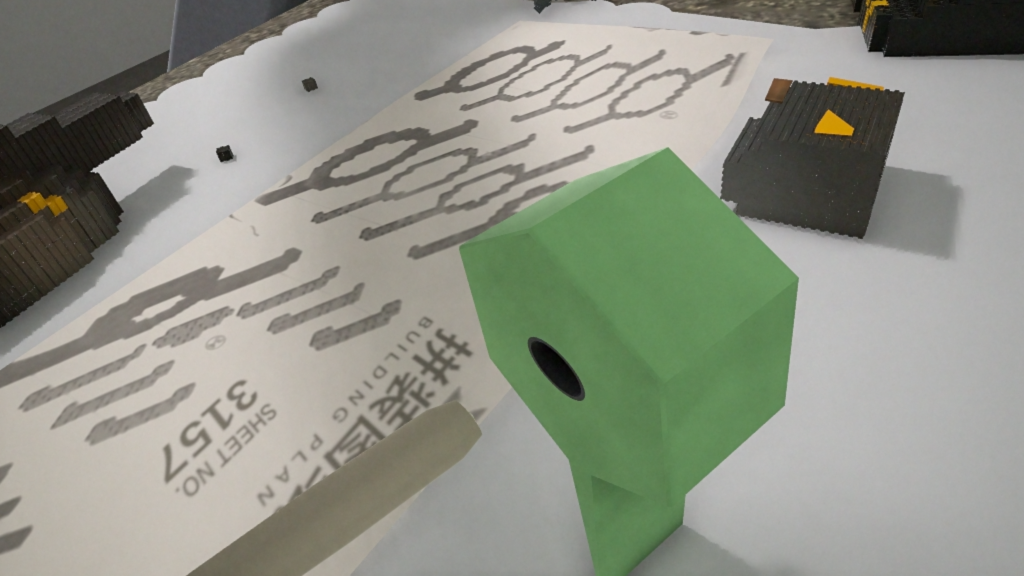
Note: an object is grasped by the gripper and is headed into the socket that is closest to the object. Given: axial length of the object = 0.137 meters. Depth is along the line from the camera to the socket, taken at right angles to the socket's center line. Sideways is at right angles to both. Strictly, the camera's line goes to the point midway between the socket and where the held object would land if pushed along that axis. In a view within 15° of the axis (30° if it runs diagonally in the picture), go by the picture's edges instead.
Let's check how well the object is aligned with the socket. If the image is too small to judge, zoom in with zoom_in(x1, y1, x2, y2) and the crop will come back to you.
zoom_in(260, 136, 700, 576)
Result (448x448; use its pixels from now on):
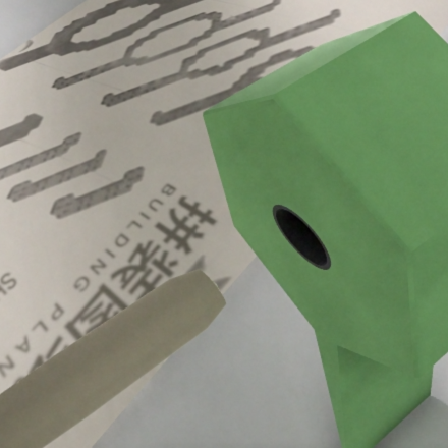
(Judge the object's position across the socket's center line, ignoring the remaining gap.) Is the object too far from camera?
Yes
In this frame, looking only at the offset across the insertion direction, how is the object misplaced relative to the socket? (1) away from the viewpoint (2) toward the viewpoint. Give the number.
1
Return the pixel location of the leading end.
[216, 283]
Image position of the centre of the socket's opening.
[300, 236]
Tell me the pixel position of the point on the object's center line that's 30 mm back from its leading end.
[61, 392]
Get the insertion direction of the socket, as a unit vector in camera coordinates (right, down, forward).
[0.78, -0.49, 0.39]
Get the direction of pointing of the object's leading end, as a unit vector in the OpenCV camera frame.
[0.78, -0.50, 0.38]
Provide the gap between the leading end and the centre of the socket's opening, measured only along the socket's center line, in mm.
15.6 mm
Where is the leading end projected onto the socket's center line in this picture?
[229, 287]
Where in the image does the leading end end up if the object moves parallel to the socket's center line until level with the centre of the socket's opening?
[285, 235]
